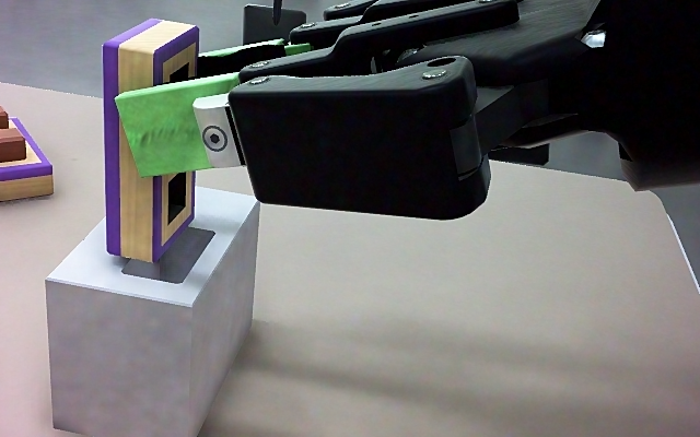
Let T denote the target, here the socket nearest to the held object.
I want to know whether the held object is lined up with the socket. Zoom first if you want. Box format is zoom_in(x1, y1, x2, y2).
zoom_in(0, 0, 400, 400)
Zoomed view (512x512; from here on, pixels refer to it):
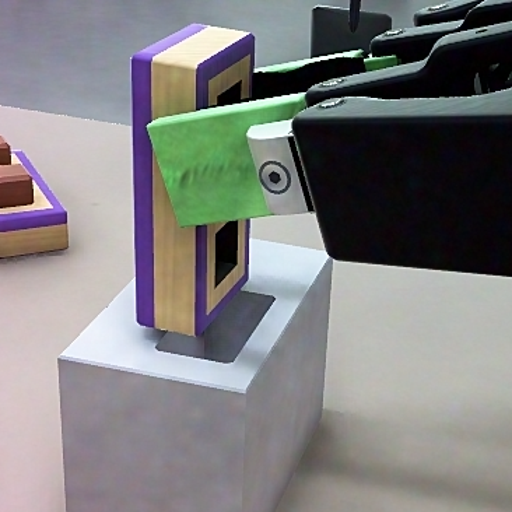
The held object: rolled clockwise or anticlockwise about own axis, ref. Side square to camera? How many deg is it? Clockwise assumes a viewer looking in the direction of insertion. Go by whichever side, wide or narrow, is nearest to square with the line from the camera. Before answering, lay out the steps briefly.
Across its leading end, its midline runs from (163, 297) to (225, 309)
Square to the camera, that would run from (160, 303) to (228, 303)
So it's rolled about 23° clockwise
Final answer: 23 degrees clockwise
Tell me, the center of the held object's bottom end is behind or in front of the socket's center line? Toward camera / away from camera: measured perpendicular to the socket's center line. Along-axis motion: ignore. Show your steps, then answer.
Leading end at (194, 303), socket at (218, 321)
Gap along the axis ≈ 2.7 mm
Pushed straight in, it lands at (194, 313)
Its miss has a component of 8.7 px away from the viewer
Scale that way ≈ 2.06 px/mm
Offset = 8.7 / 2.06 = 4.2 mm
Final answer: Behind
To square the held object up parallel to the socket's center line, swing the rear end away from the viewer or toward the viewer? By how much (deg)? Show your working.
If it were straight, the held object would be seen about 61° from end-on
It's seen about 62° from end-on
Its rear end leans 62 - 61 = 1° away from the viewer, so its leading end points toward the viewer
Final answer: 1 degree toward
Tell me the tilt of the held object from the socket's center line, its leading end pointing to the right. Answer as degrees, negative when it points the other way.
0
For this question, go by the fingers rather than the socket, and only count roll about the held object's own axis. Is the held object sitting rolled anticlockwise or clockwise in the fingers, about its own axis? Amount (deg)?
1 degree anticlockwise
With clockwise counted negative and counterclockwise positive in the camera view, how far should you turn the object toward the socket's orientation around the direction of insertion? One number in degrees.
+3°
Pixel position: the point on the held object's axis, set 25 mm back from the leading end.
(195, 207)
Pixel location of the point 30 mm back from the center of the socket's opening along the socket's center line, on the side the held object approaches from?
(220, 206)
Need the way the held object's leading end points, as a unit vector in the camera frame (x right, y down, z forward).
[-0.10, 0.89, 0.44]
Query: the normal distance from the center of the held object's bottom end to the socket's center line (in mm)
7.0
